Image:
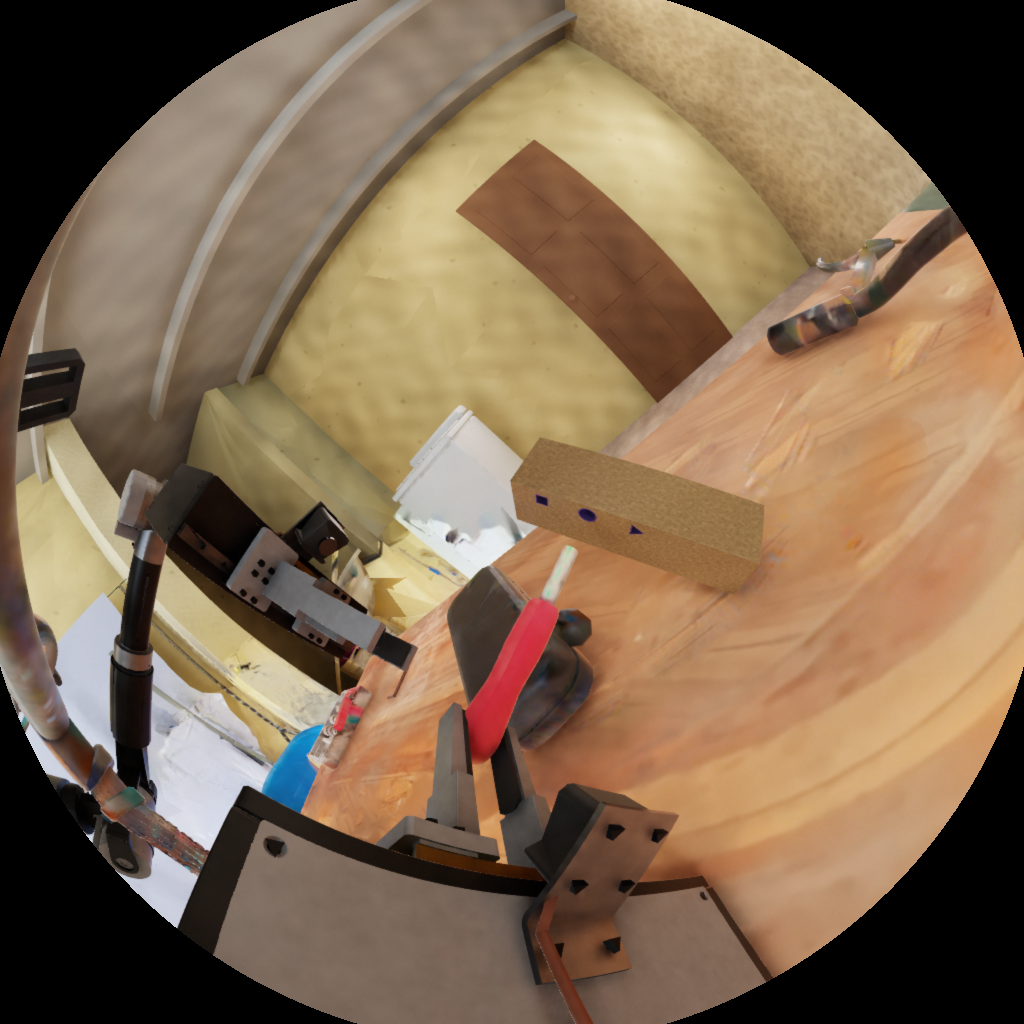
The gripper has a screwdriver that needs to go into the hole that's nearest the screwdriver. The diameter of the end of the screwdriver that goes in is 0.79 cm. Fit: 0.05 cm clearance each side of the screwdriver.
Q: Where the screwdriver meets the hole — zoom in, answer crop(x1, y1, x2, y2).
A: crop(500, 500, 630, 630)
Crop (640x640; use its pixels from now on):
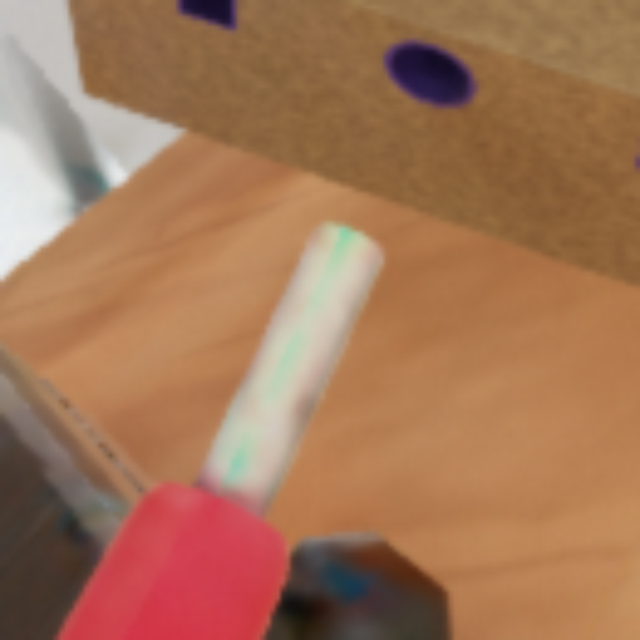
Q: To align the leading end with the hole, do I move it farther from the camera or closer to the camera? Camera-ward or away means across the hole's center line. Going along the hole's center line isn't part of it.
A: closer
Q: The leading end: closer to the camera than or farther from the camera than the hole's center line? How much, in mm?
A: 4 mm farther
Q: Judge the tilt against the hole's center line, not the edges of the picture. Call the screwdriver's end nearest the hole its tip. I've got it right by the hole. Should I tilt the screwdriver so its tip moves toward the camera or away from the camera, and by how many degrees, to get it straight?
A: Tip away from the camera, 8°
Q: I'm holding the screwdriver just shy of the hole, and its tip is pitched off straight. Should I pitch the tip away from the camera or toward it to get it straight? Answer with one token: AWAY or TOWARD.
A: AWAY
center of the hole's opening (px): [429, 74]
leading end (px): [350, 242]
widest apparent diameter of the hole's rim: 84 px
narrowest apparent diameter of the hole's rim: 48 px
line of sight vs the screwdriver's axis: 68°
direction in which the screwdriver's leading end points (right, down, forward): [0.45, -0.80, 0.39]
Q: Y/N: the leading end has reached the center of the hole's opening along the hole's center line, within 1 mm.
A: no
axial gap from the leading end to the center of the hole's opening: 20 mm
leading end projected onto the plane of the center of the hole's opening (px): [421, 93]
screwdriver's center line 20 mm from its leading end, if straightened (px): [269, 404]
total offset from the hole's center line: 4 mm
